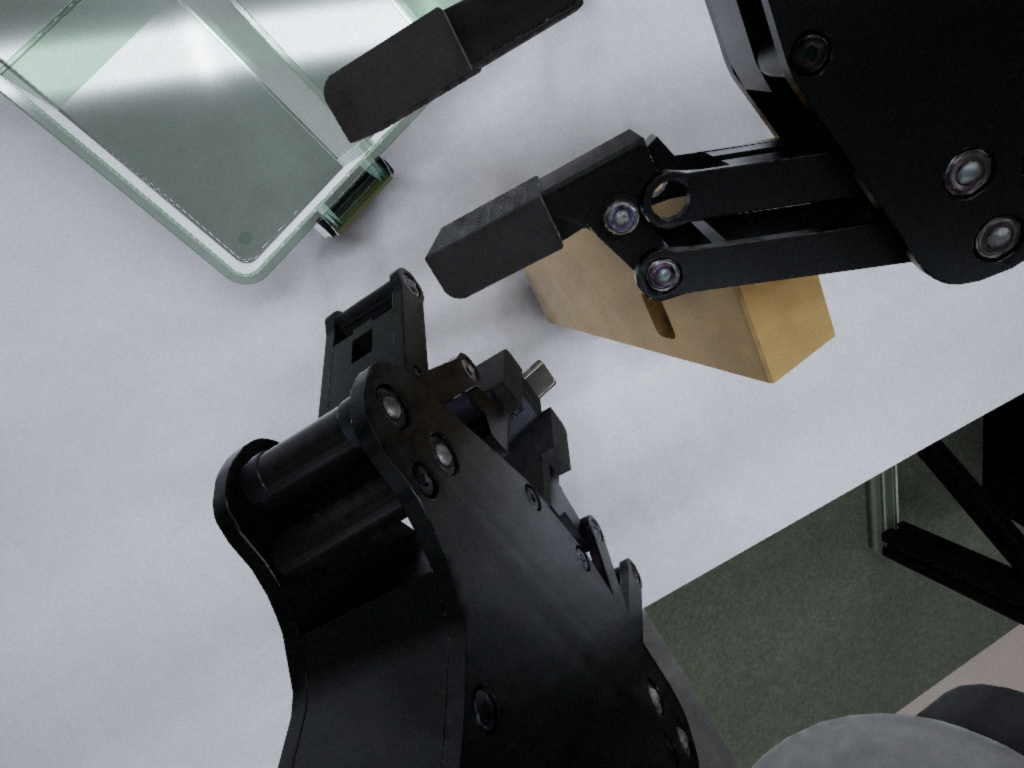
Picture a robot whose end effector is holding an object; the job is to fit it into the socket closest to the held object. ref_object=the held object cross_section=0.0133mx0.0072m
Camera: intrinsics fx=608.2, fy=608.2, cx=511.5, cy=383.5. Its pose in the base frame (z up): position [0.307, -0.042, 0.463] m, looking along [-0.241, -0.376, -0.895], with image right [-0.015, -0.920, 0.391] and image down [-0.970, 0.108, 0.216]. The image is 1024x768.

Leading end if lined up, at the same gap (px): (555, 387)
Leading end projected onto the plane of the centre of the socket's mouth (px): (652, 298)
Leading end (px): (547, 371)
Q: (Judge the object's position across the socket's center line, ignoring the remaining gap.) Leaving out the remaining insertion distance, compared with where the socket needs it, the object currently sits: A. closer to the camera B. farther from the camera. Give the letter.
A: A
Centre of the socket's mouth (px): (658, 315)
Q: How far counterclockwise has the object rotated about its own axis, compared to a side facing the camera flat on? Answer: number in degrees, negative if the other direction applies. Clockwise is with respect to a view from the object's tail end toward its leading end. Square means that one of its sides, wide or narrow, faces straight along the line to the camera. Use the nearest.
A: -27.8
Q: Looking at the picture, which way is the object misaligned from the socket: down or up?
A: Up
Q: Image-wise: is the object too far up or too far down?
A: Too far up
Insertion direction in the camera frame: [0.80, -0.55, 0.22]
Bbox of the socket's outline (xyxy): [639, 291, 677, 340]
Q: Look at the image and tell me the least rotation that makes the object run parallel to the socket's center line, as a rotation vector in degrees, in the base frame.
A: [-2, -1, -7]
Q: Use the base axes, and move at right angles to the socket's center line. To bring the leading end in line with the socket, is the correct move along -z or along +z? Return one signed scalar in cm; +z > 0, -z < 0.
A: -0.02
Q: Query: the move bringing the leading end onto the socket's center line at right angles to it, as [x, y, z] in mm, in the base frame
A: [-4.6, -2.5, -0.2]
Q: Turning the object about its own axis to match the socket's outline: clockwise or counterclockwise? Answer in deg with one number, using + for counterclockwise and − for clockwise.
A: 1.5
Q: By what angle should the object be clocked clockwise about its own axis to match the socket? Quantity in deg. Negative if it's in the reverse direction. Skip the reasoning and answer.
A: -1.5
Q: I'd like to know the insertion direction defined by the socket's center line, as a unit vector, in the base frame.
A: [0.47, -0.88, 0.00]
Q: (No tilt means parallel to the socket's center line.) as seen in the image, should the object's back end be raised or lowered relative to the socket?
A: it should be raised.
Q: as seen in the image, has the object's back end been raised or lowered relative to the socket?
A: it's been lowered.
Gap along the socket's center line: 3.51 cm
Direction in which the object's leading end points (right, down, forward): [0.72, -0.66, 0.21]
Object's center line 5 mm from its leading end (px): (533, 384)
